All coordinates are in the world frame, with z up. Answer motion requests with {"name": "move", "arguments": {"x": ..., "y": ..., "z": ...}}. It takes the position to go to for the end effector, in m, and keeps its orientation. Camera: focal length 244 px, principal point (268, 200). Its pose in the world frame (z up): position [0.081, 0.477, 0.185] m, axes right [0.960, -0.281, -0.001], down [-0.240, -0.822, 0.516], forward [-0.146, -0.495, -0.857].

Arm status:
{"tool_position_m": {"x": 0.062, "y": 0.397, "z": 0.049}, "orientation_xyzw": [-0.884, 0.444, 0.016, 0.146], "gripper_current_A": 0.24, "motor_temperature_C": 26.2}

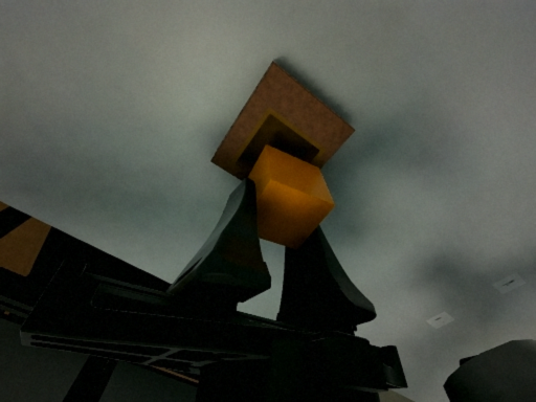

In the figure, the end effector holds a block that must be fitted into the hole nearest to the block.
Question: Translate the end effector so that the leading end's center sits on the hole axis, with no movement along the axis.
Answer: {"name": "move", "arguments": {"x": 0.065, "y": 0.411, "z": 0.049}}
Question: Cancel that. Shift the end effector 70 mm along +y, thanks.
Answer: {"name": "move", "arguments": {"x": 0.062, "y": 0.467, "z": 0.049}}
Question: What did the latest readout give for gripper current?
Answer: 0.24 A
